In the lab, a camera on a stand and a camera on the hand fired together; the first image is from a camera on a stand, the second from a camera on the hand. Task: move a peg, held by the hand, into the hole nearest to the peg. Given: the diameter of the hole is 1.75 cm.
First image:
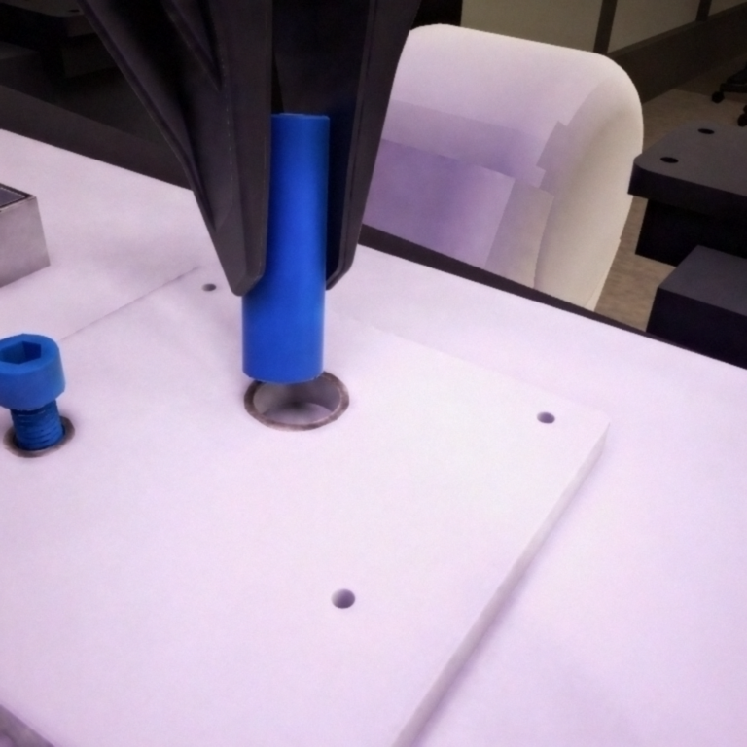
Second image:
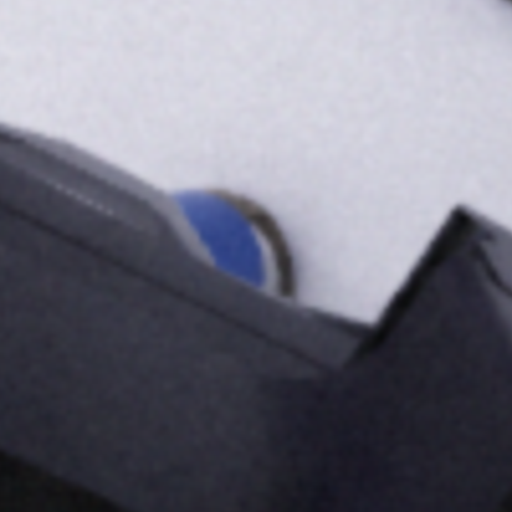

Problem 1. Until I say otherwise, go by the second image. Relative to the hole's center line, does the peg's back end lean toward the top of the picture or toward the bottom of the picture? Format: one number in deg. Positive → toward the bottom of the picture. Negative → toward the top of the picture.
13
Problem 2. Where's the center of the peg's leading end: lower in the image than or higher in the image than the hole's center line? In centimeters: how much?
0.19 cm higher
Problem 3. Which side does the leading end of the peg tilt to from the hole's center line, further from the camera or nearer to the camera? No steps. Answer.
Further
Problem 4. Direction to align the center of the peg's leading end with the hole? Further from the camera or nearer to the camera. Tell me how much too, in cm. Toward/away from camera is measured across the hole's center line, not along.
0.19 cm further
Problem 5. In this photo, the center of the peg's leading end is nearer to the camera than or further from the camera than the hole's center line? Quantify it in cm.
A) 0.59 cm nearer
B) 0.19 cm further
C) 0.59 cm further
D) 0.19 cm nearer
D
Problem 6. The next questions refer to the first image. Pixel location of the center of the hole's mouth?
[297, 397]
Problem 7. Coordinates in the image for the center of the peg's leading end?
[283, 371]
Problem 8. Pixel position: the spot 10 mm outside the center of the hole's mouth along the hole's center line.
[296, 356]
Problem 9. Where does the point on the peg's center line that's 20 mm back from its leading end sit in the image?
[283, 272]
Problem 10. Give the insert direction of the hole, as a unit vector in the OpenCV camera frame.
[-0.04, 0.82, 0.57]
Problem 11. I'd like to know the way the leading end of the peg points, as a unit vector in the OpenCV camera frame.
[-0.04, 0.95, 0.31]
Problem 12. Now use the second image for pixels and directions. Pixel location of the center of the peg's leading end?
[191, 269]
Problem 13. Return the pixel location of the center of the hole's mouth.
[203, 292]
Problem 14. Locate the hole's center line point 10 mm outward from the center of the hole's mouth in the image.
[151, 278]
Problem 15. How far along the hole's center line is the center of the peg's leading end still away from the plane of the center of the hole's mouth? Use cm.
0.64 cm
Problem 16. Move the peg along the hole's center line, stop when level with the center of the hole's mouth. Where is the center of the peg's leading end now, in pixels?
[224, 279]
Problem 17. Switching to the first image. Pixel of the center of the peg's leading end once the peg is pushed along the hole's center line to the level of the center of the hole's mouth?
[283, 397]
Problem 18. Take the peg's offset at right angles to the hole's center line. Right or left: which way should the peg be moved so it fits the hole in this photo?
right
